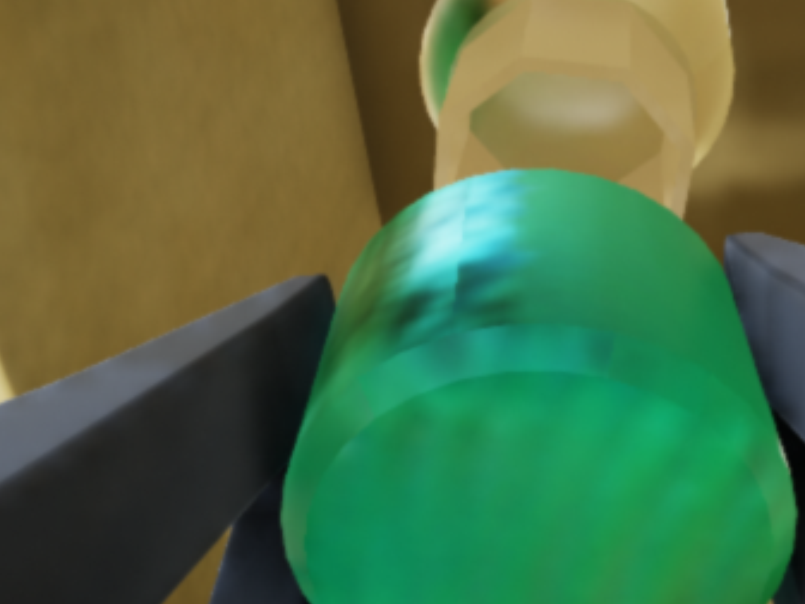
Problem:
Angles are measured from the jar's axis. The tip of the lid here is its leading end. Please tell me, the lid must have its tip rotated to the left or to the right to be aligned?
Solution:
To the right.
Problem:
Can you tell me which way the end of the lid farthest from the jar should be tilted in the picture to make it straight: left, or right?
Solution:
Left
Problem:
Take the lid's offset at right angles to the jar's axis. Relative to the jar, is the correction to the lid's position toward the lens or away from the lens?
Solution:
Toward the lens
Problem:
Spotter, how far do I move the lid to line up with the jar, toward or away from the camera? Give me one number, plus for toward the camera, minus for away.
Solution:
+1.9 mm
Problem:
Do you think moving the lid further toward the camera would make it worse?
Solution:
No
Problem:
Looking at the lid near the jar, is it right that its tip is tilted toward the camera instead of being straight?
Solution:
No
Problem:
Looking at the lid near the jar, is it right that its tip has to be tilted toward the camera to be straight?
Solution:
Yes
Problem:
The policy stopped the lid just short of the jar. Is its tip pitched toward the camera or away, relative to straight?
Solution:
Its tip is pitched away from the camera.
